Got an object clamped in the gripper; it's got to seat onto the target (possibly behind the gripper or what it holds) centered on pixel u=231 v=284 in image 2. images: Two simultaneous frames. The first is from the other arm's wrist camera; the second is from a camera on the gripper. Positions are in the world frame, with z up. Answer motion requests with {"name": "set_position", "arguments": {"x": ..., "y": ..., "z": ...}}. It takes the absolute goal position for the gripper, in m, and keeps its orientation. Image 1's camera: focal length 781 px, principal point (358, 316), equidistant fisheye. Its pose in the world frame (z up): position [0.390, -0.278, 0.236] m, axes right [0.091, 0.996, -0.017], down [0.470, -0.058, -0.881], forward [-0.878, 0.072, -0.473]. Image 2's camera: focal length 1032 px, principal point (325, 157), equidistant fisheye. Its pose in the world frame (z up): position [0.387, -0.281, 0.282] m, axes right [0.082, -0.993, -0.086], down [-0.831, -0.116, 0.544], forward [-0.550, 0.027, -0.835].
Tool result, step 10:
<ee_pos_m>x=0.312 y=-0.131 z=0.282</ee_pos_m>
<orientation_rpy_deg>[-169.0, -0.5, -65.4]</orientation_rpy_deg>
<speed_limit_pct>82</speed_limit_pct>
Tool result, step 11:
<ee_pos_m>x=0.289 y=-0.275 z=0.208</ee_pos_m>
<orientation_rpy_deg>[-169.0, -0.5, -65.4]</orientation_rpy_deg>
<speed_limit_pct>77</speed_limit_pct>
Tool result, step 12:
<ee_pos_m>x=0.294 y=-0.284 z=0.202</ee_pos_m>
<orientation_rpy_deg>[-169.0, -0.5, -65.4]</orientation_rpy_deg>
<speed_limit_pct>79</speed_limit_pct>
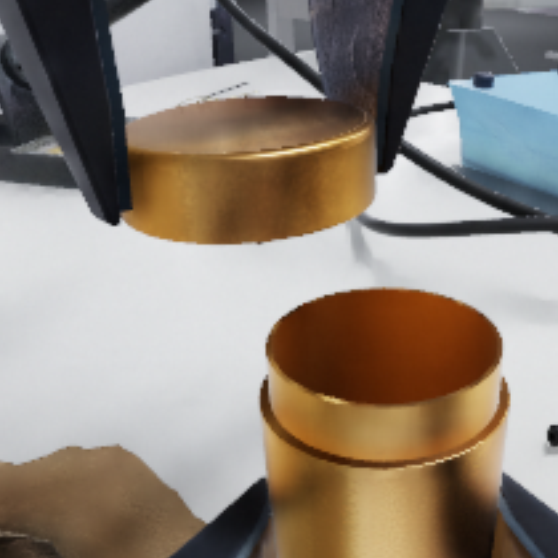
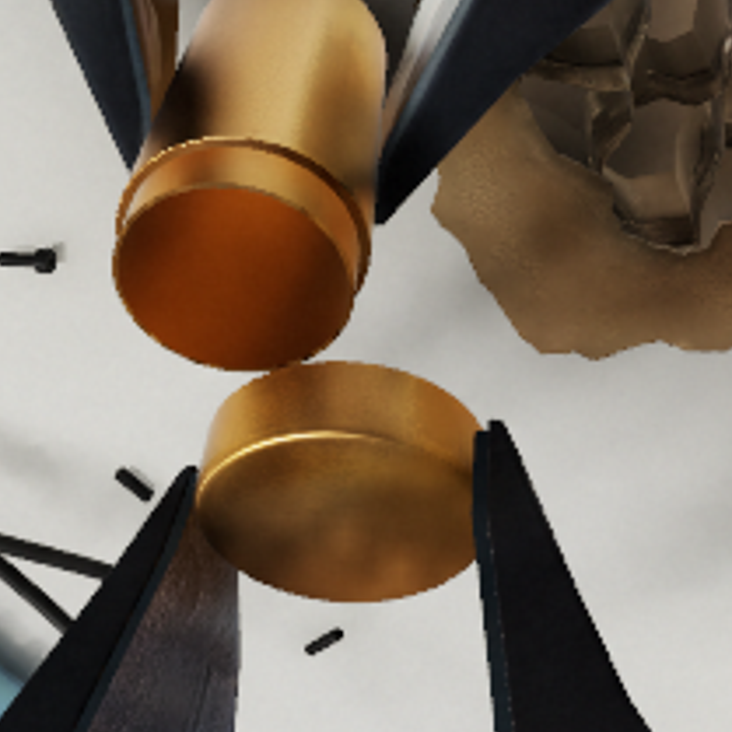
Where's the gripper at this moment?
x=0.294 y=-0.284 z=0.202
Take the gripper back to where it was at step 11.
{"name": "set_position", "arguments": {"x": 0.289, "y": -0.275, "z": 0.208}}
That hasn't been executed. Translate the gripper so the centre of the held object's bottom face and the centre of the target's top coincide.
{"name": "set_position", "arguments": {"x": 0.305, "y": -0.267, "z": 0.186}}
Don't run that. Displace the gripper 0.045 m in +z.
{"name": "set_position", "arguments": {"x": 0.294, "y": -0.284, "z": 0.247}}
